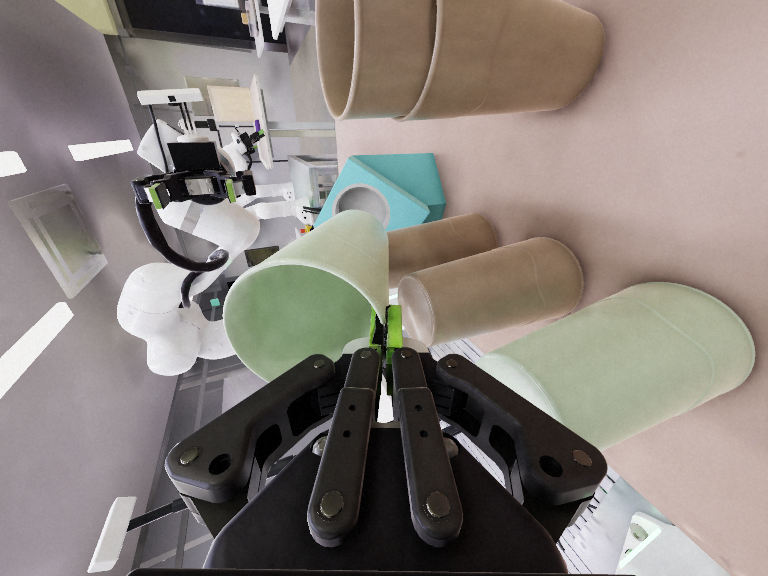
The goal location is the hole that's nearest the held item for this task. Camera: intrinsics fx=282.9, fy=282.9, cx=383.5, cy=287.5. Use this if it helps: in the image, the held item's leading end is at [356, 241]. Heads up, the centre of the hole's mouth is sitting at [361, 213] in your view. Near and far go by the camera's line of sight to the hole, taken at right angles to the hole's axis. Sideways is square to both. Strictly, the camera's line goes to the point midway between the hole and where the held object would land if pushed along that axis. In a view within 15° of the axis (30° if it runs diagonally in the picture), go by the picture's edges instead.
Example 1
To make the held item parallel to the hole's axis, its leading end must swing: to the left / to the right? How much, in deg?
4° left
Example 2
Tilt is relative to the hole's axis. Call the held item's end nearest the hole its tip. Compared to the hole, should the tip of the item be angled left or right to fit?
Left.
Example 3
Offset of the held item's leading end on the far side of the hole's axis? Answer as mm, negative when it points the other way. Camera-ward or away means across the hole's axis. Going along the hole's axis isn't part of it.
-4.0
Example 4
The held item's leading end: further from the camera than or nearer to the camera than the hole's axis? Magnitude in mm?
4.0 mm nearer
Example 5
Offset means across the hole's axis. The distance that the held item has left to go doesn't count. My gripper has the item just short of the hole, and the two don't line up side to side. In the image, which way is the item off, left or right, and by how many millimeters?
Right, 5.2 mm
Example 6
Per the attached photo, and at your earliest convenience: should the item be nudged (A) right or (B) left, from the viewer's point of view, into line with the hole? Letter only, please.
B
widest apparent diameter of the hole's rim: 53 px
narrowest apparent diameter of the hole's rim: 50 px
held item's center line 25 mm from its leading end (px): [351, 250]
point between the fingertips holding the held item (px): [385, 320]
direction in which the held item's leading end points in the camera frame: [0.08, -0.46, 0.88]
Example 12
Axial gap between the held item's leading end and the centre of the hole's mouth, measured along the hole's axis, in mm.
Hard to tell at this size: about 89 to 131 mm. A closer look would settle it.
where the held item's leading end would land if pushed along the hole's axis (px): [365, 212]
